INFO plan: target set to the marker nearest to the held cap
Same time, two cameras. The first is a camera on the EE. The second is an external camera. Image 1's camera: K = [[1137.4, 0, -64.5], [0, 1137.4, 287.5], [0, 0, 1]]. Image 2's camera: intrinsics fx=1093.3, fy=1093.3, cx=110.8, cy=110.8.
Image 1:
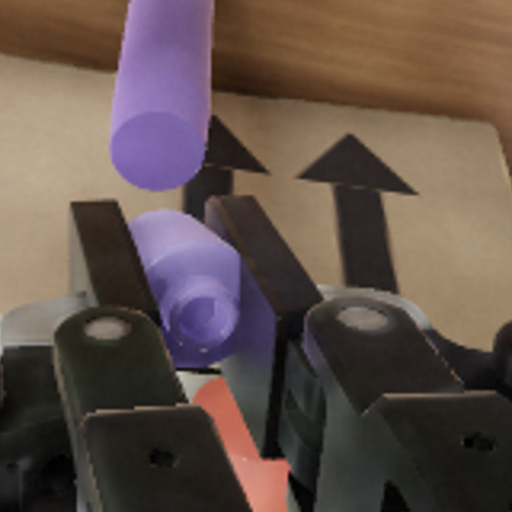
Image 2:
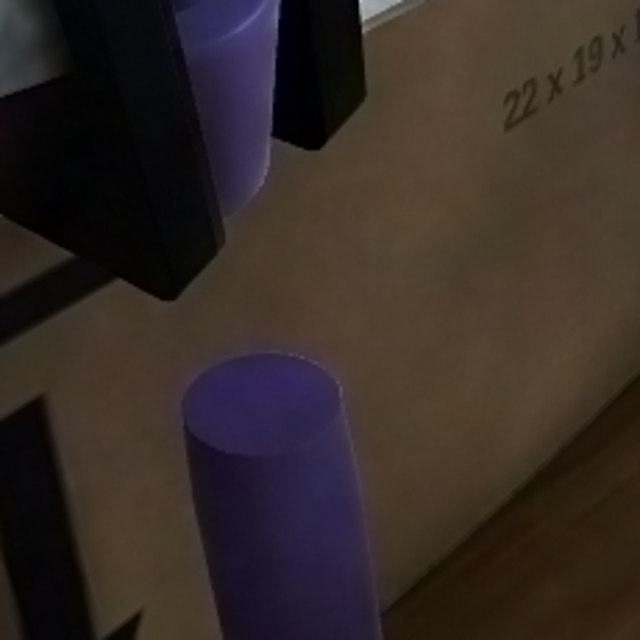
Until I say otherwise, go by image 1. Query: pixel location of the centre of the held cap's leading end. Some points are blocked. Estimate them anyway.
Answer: (161, 259)
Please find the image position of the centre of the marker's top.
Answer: (156, 152)
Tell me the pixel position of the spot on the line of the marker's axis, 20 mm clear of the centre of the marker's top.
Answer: (146, 219)
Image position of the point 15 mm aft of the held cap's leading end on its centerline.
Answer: (182, 292)
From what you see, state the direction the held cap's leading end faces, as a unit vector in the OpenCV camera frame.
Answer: [-0.01, -0.33, 0.94]
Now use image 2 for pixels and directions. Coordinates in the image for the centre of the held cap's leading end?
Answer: (178, 163)
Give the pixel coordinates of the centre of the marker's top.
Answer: (260, 399)
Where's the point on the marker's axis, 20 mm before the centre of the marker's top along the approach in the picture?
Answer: (231, 219)
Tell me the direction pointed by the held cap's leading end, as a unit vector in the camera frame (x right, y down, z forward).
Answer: [0.12, 0.69, 0.71]
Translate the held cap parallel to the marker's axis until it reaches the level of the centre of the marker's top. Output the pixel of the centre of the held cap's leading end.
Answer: (220, 405)
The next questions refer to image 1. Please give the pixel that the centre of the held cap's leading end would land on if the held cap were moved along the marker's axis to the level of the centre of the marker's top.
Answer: (172, 167)
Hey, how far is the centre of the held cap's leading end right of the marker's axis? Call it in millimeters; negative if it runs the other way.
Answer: 3
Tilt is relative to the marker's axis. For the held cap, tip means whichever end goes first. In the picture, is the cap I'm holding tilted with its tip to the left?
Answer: Yes
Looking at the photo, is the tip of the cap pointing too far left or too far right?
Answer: It's pointing too far left.
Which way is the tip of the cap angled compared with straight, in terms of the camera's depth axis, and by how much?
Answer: Away from the camera, 19°
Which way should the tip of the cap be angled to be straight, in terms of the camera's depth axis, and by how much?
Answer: Toward the camera, 19°
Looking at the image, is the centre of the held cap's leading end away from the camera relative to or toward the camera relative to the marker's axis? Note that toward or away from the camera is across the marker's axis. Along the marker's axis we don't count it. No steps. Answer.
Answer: away
